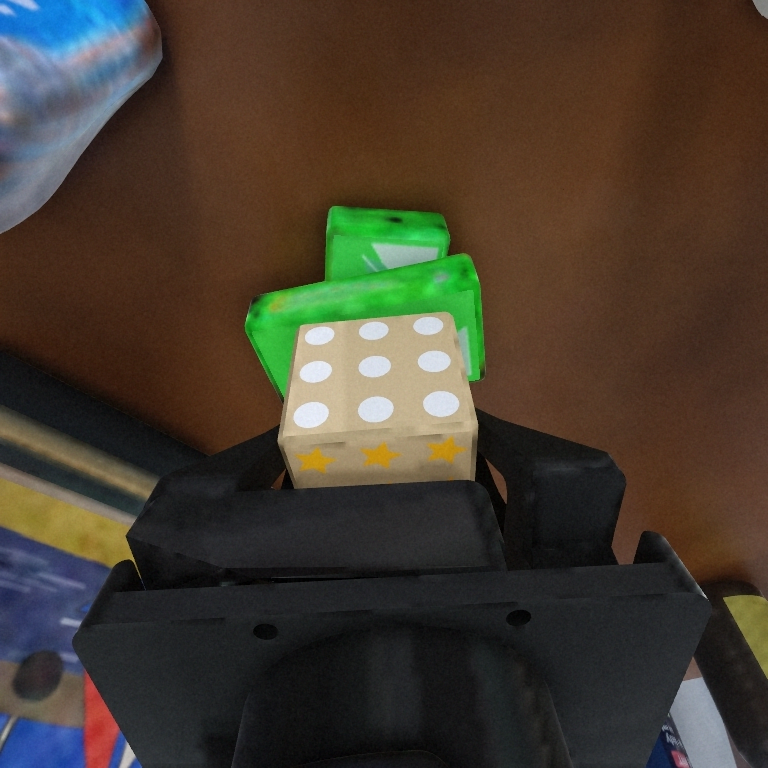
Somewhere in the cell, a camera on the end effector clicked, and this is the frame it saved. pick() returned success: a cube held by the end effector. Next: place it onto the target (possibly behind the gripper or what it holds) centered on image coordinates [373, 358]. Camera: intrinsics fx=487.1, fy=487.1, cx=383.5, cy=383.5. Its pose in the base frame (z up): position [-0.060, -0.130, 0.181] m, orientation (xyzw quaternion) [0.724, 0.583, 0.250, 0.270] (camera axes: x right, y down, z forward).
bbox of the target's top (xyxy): [245, 284, 485, 417]
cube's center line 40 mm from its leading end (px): [384, 457]
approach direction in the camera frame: [-0.05, -0.68, 0.73]
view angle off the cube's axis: 42°
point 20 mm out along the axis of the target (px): [374, 395]
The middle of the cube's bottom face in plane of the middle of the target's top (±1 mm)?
no
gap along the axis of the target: 4.9 mm
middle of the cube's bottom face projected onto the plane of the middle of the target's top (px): [380, 365]
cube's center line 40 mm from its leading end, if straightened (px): [386, 457]
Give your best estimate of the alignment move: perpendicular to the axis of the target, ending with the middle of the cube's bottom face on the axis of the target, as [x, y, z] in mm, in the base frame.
[-3.8, -2.0, 0.0]
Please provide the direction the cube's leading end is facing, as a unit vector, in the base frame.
[0.01, 0.02, -1.00]
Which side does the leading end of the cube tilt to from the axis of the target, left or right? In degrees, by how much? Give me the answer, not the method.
right, 1°
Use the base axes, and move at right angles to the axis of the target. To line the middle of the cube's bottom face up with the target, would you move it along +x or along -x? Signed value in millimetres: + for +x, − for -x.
-3.8
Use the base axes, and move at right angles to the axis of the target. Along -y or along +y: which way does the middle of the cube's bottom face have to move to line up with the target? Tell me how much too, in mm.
-y, 2.0 mm
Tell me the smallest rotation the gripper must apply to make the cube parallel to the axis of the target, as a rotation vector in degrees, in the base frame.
[-1, 0, 0]
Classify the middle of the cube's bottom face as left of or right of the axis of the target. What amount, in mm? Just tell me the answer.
right, 2.6 mm
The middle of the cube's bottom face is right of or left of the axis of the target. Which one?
right
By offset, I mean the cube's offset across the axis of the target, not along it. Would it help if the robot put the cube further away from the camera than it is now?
No
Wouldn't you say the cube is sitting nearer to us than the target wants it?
No
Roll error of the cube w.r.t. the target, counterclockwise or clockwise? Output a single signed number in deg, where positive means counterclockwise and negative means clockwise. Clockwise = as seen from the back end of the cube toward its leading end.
-6
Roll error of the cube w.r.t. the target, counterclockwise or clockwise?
clockwise
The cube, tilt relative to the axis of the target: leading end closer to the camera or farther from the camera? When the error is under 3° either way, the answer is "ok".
ok
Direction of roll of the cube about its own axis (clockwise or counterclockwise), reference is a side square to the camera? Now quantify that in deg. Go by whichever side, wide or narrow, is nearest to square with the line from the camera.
counterclockwise, 4°
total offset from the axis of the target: 4.3 mm
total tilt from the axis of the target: 1°
